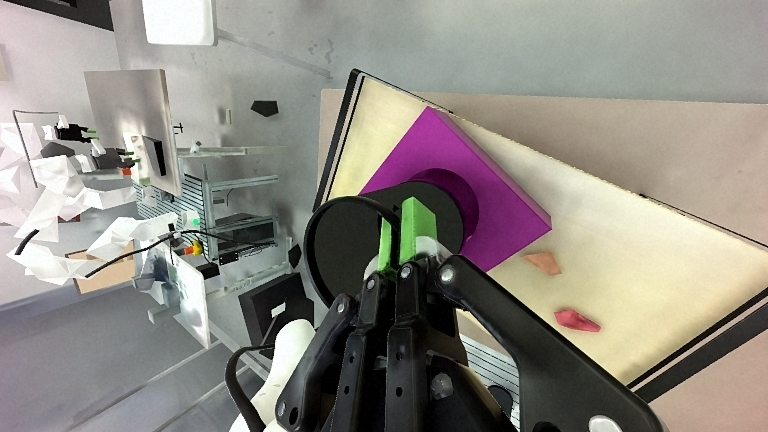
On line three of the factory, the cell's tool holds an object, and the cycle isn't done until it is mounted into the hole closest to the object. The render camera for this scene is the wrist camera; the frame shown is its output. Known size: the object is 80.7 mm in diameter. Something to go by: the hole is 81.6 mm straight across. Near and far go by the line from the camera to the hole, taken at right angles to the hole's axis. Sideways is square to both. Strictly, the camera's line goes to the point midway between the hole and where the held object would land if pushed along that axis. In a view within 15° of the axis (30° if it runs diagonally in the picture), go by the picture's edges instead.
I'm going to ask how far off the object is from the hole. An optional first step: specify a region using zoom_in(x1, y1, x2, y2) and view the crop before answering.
zoom_in(310, 100, 530, 320)
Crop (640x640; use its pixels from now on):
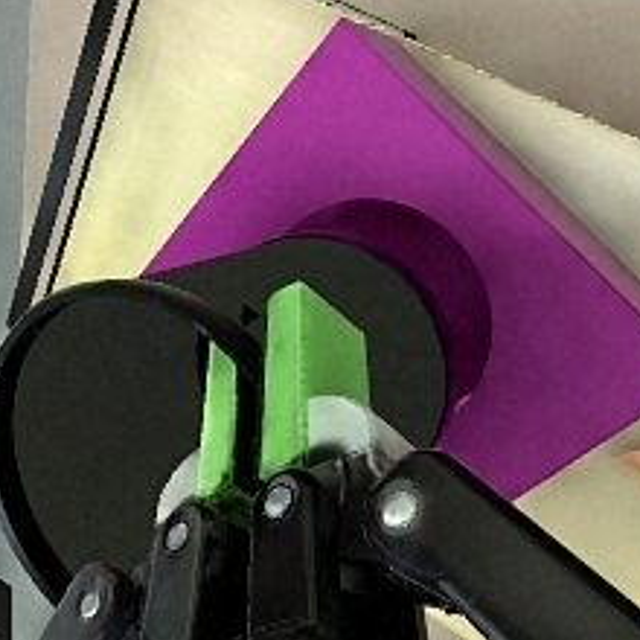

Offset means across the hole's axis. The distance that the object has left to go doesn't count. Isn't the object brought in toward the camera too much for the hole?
No

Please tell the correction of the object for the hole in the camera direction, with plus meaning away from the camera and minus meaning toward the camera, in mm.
-5 mm

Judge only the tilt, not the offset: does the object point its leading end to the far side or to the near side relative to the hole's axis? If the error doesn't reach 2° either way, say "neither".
neither

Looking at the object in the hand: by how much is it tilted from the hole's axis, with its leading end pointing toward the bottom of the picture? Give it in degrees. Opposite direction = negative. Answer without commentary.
-1

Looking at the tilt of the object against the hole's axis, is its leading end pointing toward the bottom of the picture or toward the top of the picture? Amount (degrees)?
up, 1°

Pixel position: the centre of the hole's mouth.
[363, 323]

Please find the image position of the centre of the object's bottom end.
[322, 364]

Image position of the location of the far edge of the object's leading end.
[227, 416]

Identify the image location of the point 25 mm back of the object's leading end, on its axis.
[287, 386]

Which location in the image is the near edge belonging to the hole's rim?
[473, 261]

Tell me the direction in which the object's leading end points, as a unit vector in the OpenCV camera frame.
[0.51, -0.21, 0.83]

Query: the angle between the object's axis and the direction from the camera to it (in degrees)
27°

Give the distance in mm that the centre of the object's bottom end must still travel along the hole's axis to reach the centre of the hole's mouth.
30 mm

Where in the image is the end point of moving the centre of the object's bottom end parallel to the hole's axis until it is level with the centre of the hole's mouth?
[358, 343]

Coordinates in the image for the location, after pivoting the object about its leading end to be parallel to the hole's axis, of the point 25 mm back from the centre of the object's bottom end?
[286, 385]
